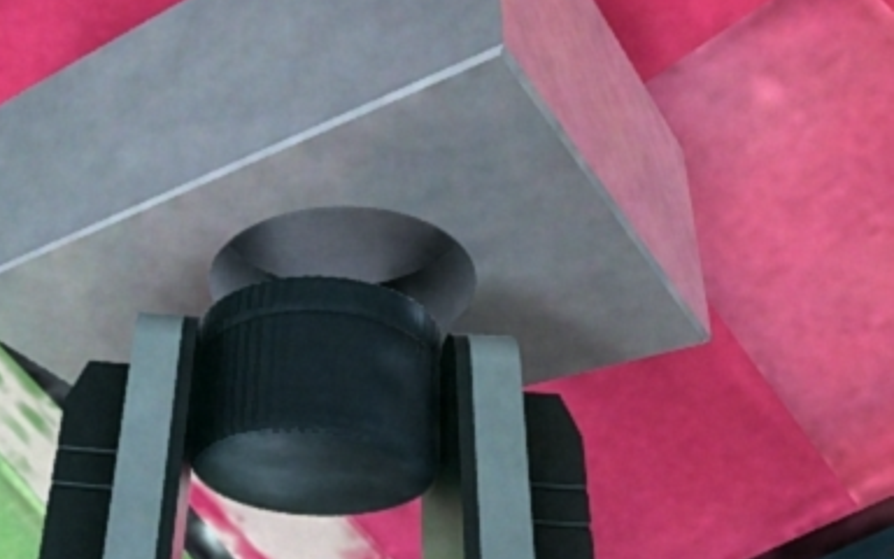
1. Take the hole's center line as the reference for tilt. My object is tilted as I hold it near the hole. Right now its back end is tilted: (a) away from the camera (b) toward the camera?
a
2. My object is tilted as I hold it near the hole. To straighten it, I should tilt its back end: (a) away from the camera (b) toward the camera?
b
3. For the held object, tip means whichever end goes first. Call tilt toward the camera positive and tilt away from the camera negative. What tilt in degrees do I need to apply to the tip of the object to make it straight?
-3°
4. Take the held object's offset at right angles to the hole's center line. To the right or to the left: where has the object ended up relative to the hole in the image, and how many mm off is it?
To the left, 2 mm
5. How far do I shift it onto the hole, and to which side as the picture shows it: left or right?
2 mm to the right
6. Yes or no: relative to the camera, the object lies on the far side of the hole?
No
